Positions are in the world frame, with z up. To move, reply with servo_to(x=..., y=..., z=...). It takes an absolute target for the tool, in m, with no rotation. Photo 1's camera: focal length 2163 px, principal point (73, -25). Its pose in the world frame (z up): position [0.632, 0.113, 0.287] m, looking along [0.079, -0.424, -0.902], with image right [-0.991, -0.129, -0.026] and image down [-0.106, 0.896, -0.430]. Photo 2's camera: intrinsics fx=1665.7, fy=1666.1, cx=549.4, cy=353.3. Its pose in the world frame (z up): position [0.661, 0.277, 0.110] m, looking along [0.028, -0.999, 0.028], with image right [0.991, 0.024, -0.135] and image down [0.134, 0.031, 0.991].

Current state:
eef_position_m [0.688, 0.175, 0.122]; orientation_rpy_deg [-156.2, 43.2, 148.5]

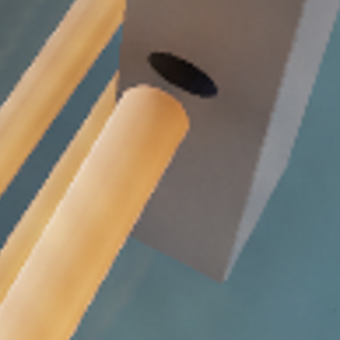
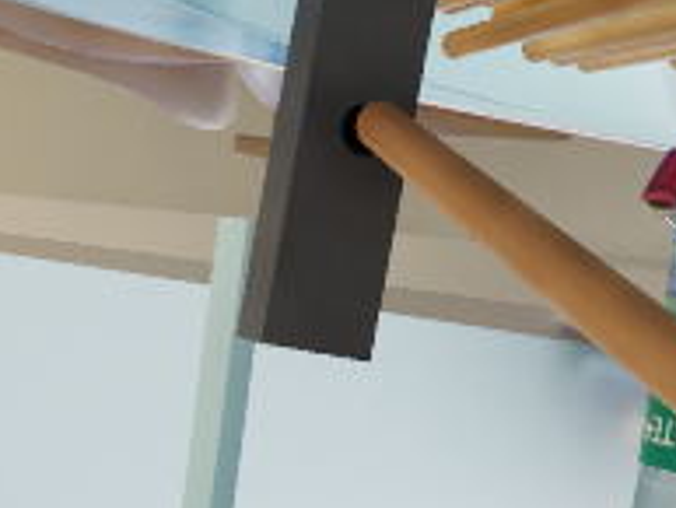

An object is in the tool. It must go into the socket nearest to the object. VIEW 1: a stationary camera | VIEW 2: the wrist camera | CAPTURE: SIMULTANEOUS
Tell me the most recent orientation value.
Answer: [-156.2, 43.2, 148.5]
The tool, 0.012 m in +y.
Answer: servo_to(x=0.688, y=0.187, z=0.122)
